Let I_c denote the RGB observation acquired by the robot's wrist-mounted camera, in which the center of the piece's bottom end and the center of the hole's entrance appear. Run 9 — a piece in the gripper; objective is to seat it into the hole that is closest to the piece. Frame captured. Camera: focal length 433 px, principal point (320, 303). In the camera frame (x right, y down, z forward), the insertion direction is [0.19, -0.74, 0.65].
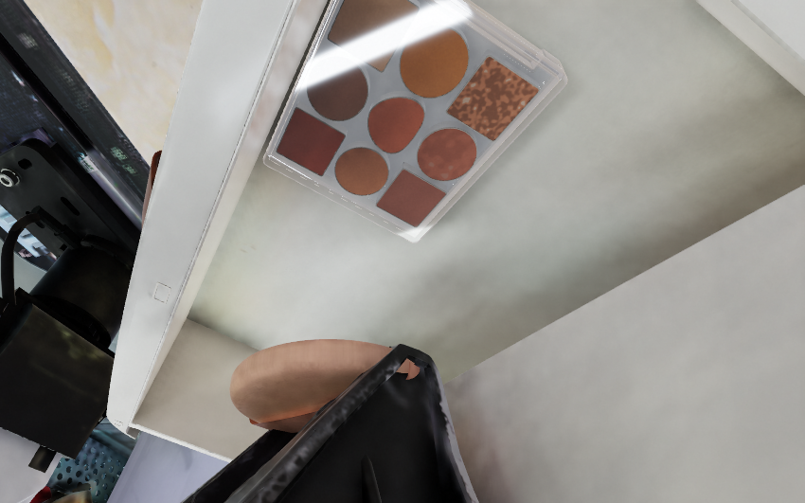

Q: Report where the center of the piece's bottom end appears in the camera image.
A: (332, 380)

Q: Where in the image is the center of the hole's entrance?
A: (305, 355)

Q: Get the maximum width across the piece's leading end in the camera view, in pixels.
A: 196

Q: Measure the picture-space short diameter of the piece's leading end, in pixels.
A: 77

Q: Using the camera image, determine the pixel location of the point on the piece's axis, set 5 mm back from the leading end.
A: (332, 396)

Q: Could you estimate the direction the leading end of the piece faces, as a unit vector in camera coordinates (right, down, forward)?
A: [0.02, -0.84, 0.54]

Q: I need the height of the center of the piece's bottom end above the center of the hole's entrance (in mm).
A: 10.6

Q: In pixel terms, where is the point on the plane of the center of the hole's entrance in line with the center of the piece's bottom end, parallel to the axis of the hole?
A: (338, 351)

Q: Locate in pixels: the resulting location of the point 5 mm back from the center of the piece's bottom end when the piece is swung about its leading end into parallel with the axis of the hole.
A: (329, 395)

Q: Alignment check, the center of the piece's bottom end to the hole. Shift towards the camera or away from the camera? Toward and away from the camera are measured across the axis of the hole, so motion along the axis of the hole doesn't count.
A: away

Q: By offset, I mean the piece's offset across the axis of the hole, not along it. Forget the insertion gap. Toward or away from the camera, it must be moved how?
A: Away from the camera

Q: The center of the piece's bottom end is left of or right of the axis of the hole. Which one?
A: right

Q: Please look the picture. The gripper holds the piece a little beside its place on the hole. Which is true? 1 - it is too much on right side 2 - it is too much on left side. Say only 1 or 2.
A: 1

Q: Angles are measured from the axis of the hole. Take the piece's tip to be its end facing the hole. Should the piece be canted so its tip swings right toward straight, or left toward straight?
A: Right

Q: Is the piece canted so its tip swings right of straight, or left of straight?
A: Left

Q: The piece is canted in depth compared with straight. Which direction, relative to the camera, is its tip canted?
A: Toward the camera
